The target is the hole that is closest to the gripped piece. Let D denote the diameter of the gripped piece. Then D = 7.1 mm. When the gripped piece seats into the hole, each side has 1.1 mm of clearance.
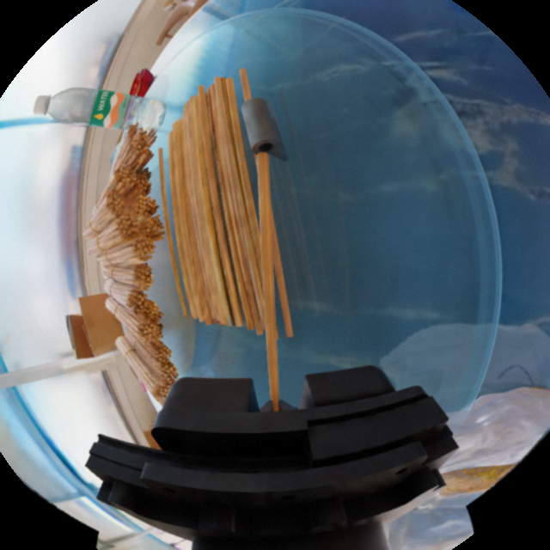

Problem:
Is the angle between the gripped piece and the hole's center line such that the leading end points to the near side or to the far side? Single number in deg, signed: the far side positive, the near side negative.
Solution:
-5

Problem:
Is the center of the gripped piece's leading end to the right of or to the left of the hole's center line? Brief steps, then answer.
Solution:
Leading end at (262, 154), hole at (265, 147)
Gap along the axis ≈ 3.4 mm
Pushed straight in, it lands at (261, 150)
Its miss has a component of 4.8 px left
Scale that way ≈ 1.57 px/mm
Offset = 4.8 / 1.57 = 3.1 mm
So: Left

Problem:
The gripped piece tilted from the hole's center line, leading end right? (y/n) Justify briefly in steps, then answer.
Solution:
Leading end at (262, 154)
50 mm back along its center line: (265, 230)
If it were straight, that would be at (281, 226)
The difference has a component of 16.0 px left
At about 1.71 px/mm, that's 16.0 / 1.71 = 9.4 mm
Its tail end leans asin(9.4 / 50) = 11° that way, so its leading end points right
So: Yes
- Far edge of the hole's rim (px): (266, 151)
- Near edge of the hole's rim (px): (264, 143)
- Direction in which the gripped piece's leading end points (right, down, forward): [-0.05, -1.00, -0.08]
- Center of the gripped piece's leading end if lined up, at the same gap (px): (266, 151)
